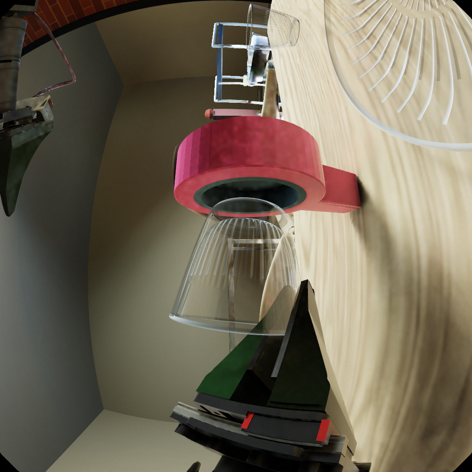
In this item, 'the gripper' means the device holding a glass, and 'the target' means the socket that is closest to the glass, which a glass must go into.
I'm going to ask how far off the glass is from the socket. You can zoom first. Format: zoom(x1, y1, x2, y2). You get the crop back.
zoom(150, 120, 390, 360)
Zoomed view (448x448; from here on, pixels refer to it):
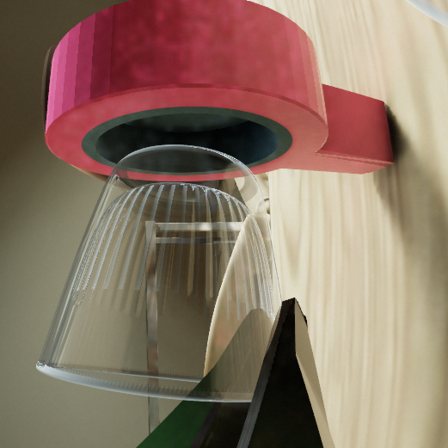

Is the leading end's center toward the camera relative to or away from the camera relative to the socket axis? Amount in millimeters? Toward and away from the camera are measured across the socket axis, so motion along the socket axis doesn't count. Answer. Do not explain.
13.1 mm away

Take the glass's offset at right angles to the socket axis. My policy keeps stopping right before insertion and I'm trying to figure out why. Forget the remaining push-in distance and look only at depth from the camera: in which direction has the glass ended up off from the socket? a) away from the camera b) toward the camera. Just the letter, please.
a

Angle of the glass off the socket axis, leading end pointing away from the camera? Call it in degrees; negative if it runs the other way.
+11

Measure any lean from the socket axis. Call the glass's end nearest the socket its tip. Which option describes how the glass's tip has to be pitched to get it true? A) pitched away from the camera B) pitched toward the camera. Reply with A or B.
B

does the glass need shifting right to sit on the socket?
yes

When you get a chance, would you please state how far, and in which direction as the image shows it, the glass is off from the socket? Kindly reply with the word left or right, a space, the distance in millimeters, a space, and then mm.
left 0.9 mm

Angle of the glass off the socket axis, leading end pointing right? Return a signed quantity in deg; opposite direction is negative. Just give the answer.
+6

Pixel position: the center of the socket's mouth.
[187, 149]

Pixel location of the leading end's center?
[185, 178]

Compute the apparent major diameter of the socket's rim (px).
183

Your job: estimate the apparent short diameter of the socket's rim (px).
59

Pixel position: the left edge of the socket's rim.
[97, 152]

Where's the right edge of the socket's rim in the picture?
[276, 148]

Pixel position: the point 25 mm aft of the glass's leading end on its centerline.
[179, 239]

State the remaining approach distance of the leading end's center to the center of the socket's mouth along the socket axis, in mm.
7.7 mm

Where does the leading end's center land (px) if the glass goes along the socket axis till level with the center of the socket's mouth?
[185, 159]
